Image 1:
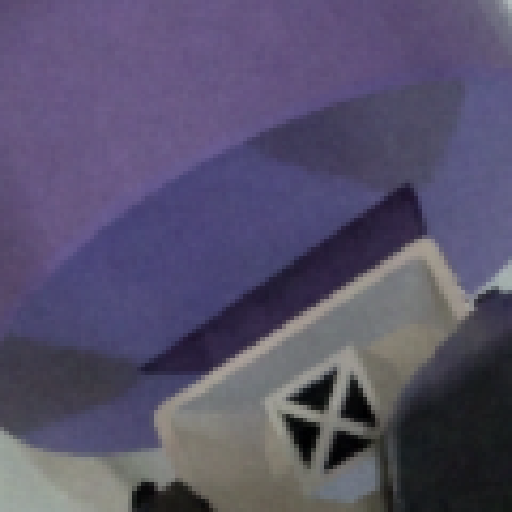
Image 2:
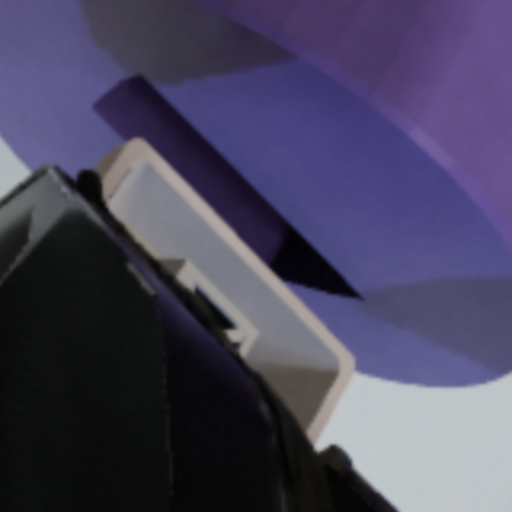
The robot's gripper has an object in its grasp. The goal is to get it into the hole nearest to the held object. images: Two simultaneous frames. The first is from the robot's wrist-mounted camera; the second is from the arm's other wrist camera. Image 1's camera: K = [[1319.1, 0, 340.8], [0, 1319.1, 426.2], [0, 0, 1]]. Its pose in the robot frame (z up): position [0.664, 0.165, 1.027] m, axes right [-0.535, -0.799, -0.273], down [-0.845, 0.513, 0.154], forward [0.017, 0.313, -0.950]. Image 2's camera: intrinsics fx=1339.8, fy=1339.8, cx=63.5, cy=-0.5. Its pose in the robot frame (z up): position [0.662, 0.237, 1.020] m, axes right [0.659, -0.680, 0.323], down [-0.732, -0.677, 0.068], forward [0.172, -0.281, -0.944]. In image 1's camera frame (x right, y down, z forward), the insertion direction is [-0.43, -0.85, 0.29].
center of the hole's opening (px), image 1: [294, 293]
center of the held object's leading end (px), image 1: [311, 338]
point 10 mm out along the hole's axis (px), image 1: [354, 409]
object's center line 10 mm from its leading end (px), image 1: [369, 462]
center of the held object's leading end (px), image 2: [212, 251]
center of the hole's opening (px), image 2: [216, 192]
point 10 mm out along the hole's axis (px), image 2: [144, 306]
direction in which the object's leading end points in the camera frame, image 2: [0.53, -0.70, 0.48]
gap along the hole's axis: 4.8 mm
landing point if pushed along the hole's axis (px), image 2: [246, 196]
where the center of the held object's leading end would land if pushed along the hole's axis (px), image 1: [282, 282]

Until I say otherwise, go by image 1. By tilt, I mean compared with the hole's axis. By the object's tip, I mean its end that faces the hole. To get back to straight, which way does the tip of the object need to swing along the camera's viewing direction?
Toward the camera

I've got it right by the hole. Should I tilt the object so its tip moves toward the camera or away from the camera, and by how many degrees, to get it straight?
Tip toward the camera, 2°

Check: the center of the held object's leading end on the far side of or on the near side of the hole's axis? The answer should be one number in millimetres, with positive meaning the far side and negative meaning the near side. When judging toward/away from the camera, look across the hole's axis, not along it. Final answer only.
-2.9

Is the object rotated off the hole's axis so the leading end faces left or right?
right

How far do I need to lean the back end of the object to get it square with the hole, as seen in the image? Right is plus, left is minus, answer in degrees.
2°

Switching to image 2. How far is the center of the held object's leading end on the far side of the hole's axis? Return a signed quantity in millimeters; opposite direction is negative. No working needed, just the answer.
-2.2

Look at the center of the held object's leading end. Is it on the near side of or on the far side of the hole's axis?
near side
